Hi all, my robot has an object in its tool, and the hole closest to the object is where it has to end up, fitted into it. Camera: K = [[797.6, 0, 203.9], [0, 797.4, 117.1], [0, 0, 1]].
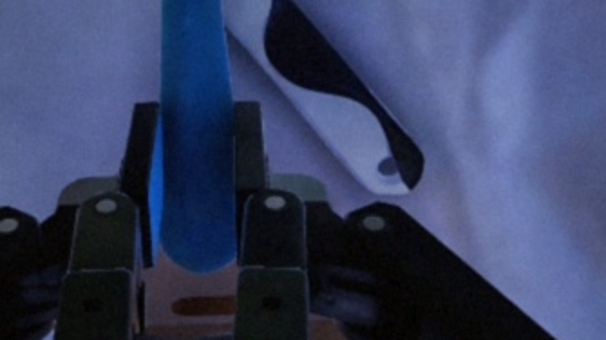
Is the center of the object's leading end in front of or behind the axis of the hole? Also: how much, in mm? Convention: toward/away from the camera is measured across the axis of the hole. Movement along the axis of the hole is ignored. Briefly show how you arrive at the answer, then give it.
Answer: Leading end at (203, 273), hole at (217, 305)
Gap along the axis ≈ 9.2 mm
Pushed straight in, it lands at (205, 305)
Its miss has a component of 1.2 px away from the viewer
Scale that way ≈ 1.9 px/mm
Offset = 1.2 / 1.9 = 0.6 mm
Answer: behind, 0.6 mm
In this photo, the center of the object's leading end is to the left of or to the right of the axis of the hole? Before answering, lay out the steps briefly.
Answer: Leading end at (203, 273), hole at (217, 305)
Gap along the axis ≈ 9.2 mm
Pushed straight in, it lands at (205, 305)
Its miss has a component of 11.9 px to the left
Scale that way ≈ 3.79 px/mm
Offset = 11.9 / 3.79 = 3.1 mm
Answer: left
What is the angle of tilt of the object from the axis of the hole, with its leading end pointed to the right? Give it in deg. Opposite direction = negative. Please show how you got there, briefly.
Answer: Leading end at (203, 273)
50 mm back along its center line: (194, 85)
If it were straight, that would be at (190, 87)
The difference has a component of 4.3 px to the right
At about 4.09 px/mm, that's 4.3 / 4.09 = 1.1 mm
Its rear end leans asin(1.1 / 50) = 1° that way, so its leading end points to the left
Answer: -1
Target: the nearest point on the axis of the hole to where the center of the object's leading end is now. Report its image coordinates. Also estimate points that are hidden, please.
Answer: (215, 273)
